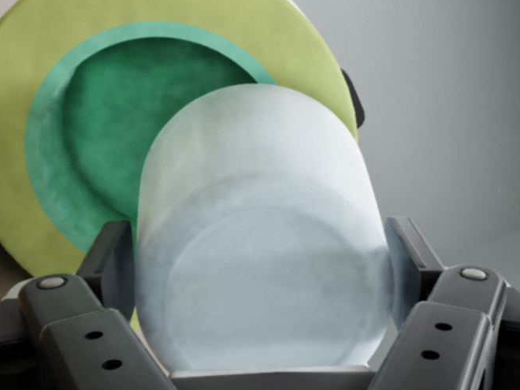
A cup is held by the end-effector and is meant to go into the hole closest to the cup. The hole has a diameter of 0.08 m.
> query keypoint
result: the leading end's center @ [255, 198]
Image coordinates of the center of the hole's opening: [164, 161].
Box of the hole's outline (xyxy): [39, 37, 285, 267]
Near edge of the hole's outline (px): [167, 37]
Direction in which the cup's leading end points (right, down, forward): [-0.07, -0.31, 0.95]
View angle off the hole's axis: 20°
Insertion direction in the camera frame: [-0.08, -0.42, 0.91]
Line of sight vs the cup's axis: 16°
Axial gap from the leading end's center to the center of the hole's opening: 4.7 mm
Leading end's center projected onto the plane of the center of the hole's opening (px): [254, 193]
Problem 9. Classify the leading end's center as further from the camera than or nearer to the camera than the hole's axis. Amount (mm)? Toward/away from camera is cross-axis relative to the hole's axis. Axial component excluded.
Further, 9.8 mm
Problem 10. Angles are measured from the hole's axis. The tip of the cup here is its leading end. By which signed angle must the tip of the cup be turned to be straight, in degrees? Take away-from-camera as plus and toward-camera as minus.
-7°
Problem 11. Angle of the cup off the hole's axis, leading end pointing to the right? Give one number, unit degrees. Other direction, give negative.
1
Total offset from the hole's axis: 31.9 mm
